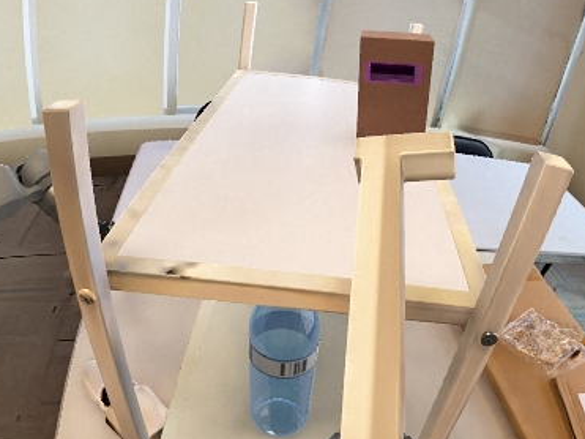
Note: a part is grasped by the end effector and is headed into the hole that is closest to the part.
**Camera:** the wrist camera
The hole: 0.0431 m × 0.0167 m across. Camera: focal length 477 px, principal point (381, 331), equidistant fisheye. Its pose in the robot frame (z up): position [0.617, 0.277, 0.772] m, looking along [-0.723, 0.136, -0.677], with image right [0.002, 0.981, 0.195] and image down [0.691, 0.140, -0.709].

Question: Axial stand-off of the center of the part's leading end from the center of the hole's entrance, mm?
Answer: Hard to tell from nearly end-on: roughly 236 to 283 mm. A look from the side would settle it.
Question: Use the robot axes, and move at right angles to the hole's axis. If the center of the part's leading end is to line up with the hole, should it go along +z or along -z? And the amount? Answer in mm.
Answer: -z, 19 mm
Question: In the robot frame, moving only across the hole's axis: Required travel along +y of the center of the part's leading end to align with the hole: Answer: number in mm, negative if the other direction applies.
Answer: 5
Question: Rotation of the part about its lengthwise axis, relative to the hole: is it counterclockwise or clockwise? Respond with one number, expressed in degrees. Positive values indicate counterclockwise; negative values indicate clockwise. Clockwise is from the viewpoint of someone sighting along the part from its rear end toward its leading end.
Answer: 10
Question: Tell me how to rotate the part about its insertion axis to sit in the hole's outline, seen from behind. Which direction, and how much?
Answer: Clockwise, 10 degrees
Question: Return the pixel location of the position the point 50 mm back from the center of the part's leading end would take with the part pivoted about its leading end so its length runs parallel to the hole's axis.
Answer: (411, 198)
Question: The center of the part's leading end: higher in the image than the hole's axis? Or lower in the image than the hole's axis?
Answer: Higher
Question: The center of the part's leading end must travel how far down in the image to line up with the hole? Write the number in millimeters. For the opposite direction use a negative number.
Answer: 20
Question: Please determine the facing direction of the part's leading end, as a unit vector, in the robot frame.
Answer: [-0.98, -0.02, 0.22]
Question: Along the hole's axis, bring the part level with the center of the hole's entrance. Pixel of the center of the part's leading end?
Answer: (392, 52)
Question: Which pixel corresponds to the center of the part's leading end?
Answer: (405, 147)
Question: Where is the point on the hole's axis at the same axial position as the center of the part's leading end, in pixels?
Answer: (405, 186)
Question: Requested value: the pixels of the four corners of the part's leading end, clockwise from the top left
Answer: (355, 137), (452, 129), (453, 158), (360, 165)
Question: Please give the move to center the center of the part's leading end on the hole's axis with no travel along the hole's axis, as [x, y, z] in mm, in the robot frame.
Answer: [0.0, 4.6, -19.2]
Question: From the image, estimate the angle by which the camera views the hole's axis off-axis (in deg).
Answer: 13°
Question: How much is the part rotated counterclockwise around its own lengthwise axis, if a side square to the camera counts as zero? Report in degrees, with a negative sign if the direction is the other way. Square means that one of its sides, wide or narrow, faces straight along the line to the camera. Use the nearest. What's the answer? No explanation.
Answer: 4
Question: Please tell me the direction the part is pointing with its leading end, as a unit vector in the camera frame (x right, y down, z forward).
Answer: [0.02, -0.83, 0.55]
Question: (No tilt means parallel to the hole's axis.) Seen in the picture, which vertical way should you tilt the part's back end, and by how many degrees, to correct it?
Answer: Up, 13°
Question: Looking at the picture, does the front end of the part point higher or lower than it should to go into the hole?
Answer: higher
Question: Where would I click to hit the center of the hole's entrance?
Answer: (393, 73)
